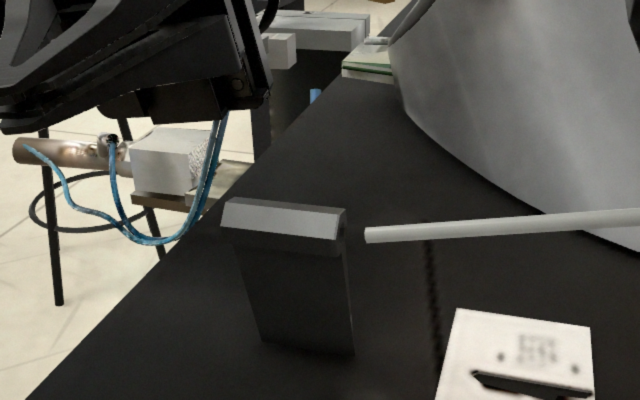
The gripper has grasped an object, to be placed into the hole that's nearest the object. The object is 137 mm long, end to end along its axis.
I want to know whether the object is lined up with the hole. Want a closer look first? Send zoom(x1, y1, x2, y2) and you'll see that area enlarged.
zoom(300, 150, 480, 330)
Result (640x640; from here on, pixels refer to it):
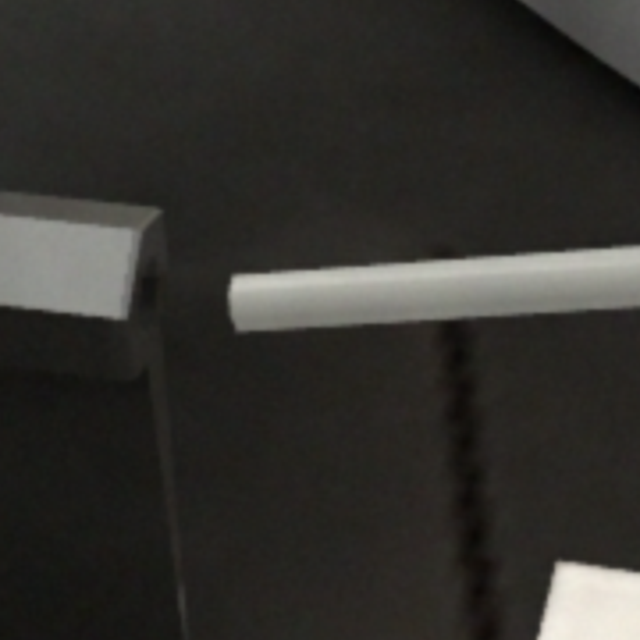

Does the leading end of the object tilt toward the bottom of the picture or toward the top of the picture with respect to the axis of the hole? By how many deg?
10 degrees down

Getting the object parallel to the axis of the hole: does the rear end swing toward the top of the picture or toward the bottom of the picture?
down

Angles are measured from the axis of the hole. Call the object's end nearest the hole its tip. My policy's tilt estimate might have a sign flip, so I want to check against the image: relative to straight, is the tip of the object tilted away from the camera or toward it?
The tip is tilted away from the camera.
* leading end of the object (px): [238, 303]
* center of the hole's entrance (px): [148, 294]
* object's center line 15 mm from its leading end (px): [430, 290]
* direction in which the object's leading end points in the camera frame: [-0.92, 0.08, 0.39]
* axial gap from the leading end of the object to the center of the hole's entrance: 7 mm
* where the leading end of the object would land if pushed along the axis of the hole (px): [147, 293]
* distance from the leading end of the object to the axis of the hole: 0 mm
